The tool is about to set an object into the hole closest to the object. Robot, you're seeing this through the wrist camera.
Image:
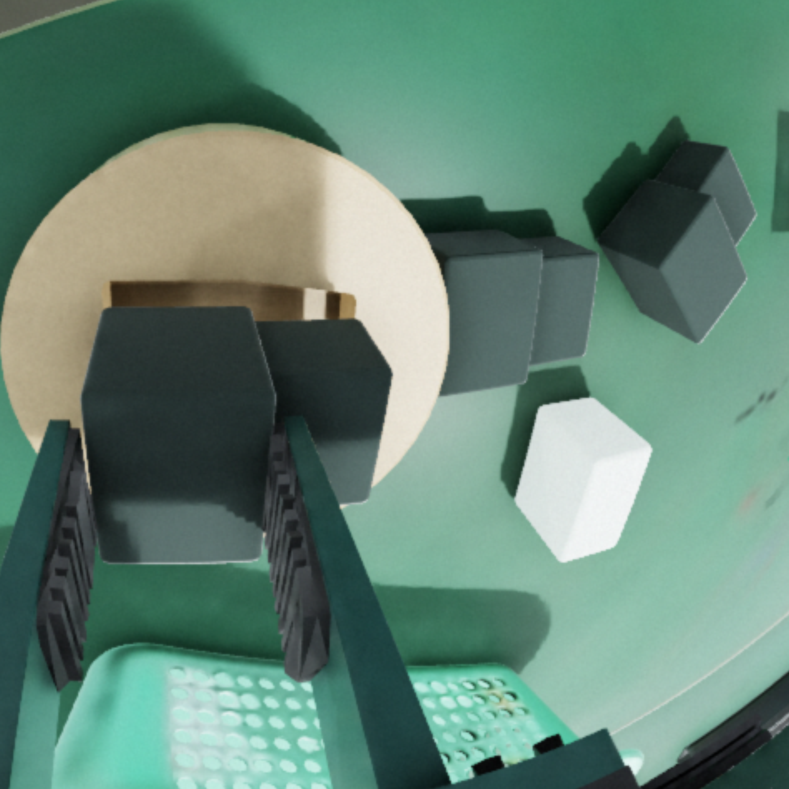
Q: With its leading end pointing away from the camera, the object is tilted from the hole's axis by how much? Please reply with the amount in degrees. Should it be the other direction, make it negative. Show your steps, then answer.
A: Leading end at (231, 387)
30 mm back along its center line: (245, 463)
If it were straight, that would be at (242, 454)
The difference has a component of 9.7 px away from the camera
At about 3.92 px/mm, that's 9.7 / 3.92 = 2.5 mm
Its back end leans asin(2.5 / 30) = 5° that way, so its leading end points towards the camera
Answer: -5
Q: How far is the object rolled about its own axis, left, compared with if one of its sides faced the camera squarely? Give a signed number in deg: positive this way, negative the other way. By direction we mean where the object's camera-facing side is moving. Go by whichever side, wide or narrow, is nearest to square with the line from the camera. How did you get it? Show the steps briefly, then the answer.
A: Across its leading end, its midline runs from (106, 388) to (352, 382)
Square to the camera, that would run from (109, 406) to (353, 364)
So it's rolled about 10° right
Answer: -10
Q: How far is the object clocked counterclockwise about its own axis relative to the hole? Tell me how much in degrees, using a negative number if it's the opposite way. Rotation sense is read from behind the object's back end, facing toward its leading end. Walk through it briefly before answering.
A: Across its leading end, its midline runs from (106, 388) to (352, 382)
Matched to the hole, that would run from (106, 389) to (352, 381)
So it's rolled about 1° clockwise
Answer: -1
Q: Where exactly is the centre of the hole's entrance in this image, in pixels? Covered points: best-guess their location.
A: (230, 368)
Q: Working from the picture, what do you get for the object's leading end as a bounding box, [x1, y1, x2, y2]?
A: [101, 303, 359, 460]
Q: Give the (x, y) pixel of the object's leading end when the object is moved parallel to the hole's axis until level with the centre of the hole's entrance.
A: (228, 368)
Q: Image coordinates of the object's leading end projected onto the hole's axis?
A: (233, 388)
